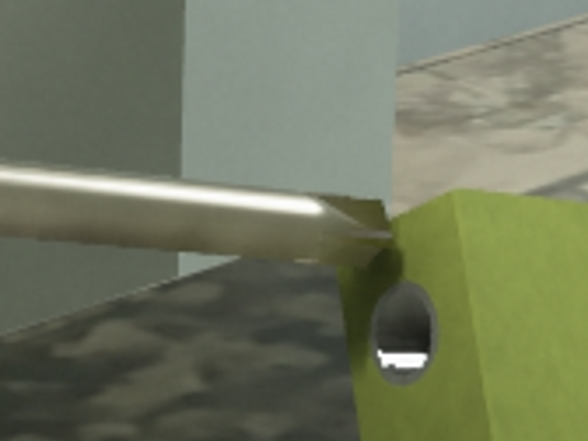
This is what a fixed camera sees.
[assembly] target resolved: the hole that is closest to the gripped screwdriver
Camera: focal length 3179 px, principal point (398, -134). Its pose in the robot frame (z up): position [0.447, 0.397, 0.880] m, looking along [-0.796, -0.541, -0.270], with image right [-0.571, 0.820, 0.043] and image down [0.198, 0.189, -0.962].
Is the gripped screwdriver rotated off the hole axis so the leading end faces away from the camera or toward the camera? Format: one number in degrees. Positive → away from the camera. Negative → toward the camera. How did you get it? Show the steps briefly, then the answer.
Leading end at (384, 234)
30 mm back along its center line: (87, 205)
If it were straight, that would be at (85, 204)
The difference has a component of 2.1 px toward the camera
At about 7.84 px/mm, that's 2.1 / 7.84 = 0.3 mm
Its tail end leans asin(0.3 / 30) = 1° that way, so its leading end points away from the camera
Answer: +1

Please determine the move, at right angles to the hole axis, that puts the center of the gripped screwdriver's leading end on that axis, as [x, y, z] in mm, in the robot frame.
[3.3, 3.8, -6.5]

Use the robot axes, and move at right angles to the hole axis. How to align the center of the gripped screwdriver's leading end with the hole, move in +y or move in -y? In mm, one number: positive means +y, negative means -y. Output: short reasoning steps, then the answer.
Move down in the image ≈ 7.8 mm, along [0.35, 0.19, -0.92]
Move away from the camera ≈ -2.5 mm, along [-0.21, -0.94, -0.27]
y: 7.8 × 0.19 + -2.5 × -0.94 = 3.8 mm
Answer: +3.8

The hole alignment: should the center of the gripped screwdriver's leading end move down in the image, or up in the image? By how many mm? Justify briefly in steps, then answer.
Leading end at (384, 234), hole at (403, 333)
Gap along the axis ≈ 0.8 mm
Pushed straight in, it lands at (391, 235)
Its miss has a component of 97.1 px up in the image
Scale that way ≈ 12.45 px/mm
Offset = 97.1 / 12.45 = 7.8 mm
Answer: down, 7.8 mm

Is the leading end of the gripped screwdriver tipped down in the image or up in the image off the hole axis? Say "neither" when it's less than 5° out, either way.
neither

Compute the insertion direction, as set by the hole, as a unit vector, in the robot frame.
[-0.91, 0.29, -0.29]

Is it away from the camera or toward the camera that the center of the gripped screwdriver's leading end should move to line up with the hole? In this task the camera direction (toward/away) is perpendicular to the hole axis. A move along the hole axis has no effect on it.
toward

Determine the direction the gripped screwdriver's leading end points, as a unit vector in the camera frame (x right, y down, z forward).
[0.74, 0.15, 0.66]

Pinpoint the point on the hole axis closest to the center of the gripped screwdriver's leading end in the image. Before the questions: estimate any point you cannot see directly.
(396, 333)
